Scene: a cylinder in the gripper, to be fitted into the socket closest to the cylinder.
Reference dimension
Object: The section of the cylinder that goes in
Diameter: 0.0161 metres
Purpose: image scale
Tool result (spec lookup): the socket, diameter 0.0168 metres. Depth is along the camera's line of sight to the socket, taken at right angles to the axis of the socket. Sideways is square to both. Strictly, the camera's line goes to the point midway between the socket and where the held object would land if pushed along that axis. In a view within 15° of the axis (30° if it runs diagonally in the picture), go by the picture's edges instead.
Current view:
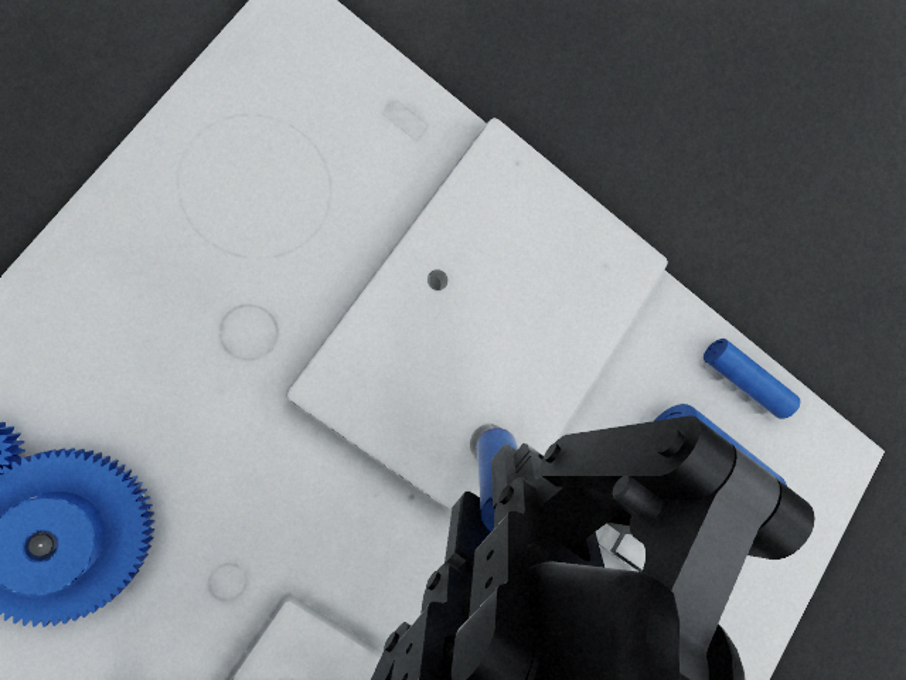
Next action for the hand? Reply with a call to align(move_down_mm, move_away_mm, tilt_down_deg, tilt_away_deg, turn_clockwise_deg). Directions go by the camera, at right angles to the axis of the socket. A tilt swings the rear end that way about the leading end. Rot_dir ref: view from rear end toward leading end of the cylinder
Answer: align(0.3, 2.1, -22, 6, 0)
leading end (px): (496, 445)
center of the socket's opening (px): (489, 443)
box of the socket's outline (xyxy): [470, 424, 507, 463]
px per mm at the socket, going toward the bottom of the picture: 2.4
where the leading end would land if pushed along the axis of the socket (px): (485, 441)
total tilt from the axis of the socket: 22 degrees
